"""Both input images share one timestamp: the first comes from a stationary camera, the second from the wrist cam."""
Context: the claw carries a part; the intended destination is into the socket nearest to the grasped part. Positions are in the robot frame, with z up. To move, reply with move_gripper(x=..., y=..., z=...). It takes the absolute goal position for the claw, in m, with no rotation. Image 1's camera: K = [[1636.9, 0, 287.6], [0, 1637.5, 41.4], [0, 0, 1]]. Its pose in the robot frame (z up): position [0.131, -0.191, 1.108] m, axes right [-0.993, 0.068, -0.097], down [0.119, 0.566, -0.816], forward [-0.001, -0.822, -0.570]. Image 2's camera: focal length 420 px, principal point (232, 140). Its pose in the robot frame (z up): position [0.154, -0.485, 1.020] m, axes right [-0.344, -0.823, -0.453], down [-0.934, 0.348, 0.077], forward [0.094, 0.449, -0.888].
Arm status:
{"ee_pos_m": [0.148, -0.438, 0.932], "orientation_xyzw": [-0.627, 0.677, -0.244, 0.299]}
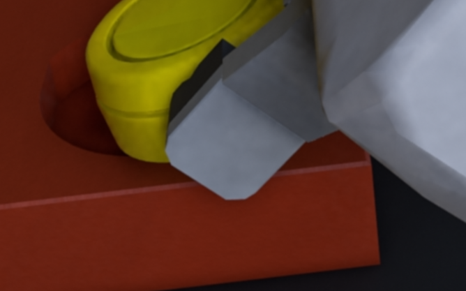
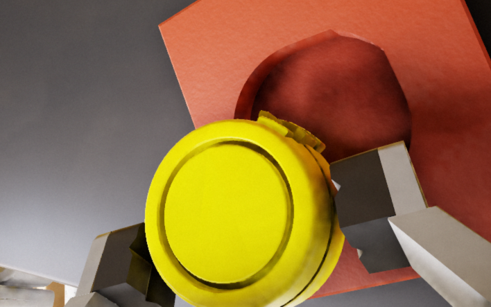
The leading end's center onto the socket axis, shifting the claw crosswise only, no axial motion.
move_gripper(x=0.163, y=-0.456, z=0.932)
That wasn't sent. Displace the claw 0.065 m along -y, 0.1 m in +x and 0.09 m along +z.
move_gripper(x=0.248, y=-0.503, z=1.022)
